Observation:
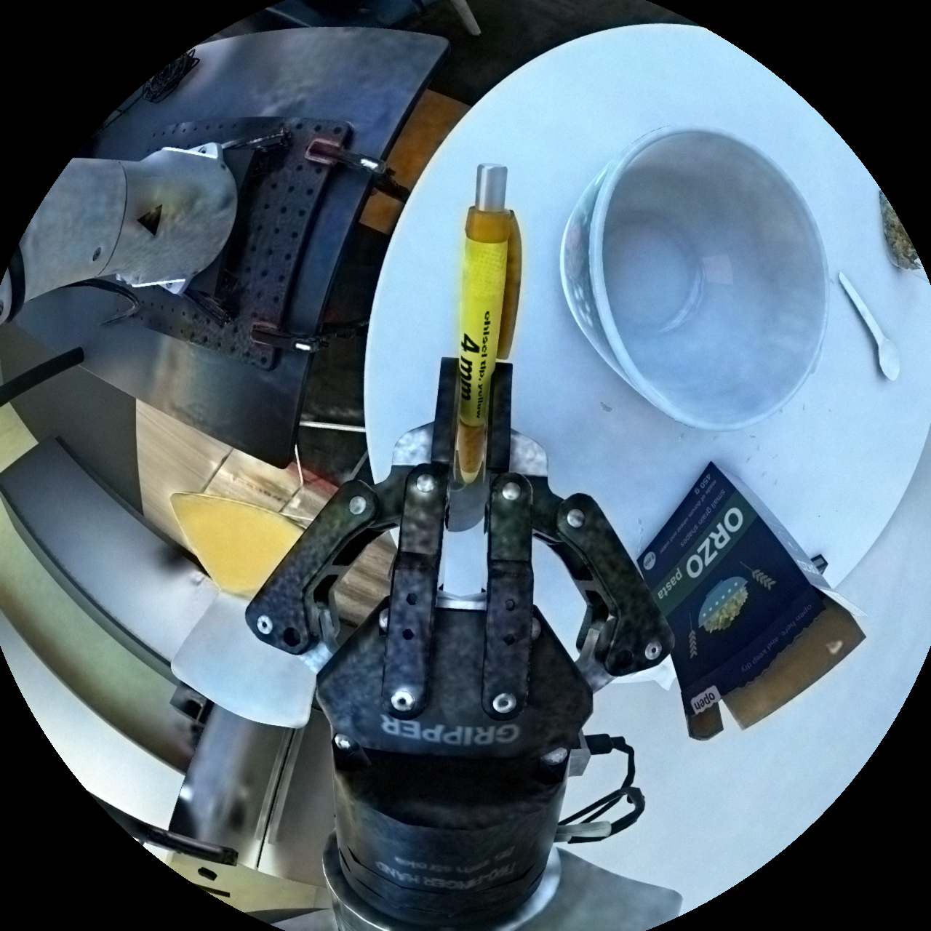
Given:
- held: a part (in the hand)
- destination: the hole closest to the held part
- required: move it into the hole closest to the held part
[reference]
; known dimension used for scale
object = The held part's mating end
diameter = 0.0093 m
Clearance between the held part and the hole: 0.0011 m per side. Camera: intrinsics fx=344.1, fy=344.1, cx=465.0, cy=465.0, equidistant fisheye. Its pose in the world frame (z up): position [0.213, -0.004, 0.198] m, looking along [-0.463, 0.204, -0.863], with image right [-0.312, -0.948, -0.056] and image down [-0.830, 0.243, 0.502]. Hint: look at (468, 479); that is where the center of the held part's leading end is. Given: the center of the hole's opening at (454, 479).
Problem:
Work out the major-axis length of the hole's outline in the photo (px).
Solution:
23

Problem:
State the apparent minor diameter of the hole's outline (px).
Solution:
20

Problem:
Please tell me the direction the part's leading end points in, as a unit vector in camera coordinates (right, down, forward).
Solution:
[-0.03, 0.52, 0.85]

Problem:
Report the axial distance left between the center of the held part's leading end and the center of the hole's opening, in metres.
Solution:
0.0014

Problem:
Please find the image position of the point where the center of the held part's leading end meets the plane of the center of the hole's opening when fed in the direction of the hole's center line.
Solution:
(468, 480)

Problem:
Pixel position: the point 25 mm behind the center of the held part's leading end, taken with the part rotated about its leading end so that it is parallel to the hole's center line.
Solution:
(469, 451)

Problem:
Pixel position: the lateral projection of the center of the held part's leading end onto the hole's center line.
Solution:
(454, 478)

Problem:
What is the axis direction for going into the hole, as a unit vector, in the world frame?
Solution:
[-0.82, 0.31, -0.48]

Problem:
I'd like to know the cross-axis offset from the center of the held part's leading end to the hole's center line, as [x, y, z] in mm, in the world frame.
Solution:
[2.5, 6.7, 0.1]

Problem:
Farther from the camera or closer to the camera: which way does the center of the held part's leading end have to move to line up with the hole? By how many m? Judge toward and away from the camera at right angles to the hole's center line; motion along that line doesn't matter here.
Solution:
0.0005 m farther

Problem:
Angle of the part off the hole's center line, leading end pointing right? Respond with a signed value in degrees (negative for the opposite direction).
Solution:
-0.9

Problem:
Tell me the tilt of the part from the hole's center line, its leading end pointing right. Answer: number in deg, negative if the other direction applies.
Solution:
-0.9

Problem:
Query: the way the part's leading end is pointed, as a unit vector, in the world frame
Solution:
[-0.82, 0.33, -0.48]
